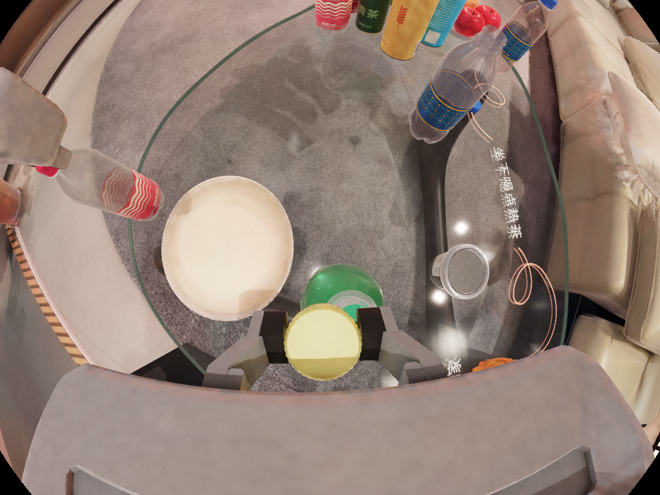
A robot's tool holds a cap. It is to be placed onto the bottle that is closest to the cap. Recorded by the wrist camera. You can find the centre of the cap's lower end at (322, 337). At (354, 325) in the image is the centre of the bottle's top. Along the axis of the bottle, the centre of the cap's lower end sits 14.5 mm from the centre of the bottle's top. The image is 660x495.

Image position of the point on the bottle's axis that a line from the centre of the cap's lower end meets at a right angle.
(359, 332)
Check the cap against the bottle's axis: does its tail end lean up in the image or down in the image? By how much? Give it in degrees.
up, 6 deg
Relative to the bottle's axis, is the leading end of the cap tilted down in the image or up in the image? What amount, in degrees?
down, 6 deg
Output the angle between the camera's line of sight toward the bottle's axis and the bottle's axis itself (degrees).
15 deg
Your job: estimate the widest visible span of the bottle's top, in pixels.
50 px
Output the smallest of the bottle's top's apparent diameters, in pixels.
48 px
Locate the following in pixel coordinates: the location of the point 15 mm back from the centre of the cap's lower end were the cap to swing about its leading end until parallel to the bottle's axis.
(323, 347)
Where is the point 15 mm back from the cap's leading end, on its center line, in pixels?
(322, 343)
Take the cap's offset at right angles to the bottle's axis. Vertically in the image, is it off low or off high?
Low
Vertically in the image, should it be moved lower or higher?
Higher
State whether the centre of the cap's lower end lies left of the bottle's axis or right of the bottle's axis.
left
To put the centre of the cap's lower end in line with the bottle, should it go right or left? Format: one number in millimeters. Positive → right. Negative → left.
16.3
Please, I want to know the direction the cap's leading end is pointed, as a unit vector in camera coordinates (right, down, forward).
[-0.03, 0.18, 0.98]
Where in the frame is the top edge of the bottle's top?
(355, 300)
